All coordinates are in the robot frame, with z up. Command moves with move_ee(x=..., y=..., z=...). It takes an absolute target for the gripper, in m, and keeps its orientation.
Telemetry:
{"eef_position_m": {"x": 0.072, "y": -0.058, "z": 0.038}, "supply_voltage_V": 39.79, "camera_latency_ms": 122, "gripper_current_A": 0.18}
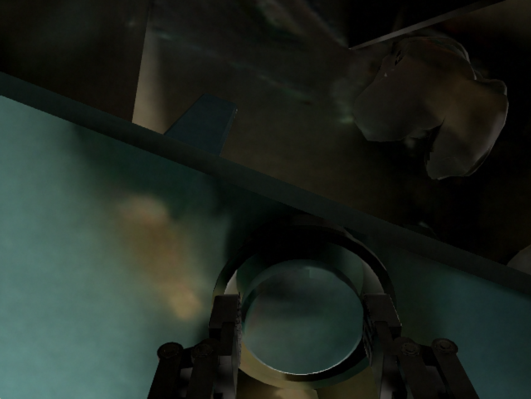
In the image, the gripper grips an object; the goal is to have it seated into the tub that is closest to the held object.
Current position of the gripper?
{"x": 0.072, "y": -0.058, "z": 0.038}
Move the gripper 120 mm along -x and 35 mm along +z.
move_ee(x=-0.048, y=-0.058, z=0.073)
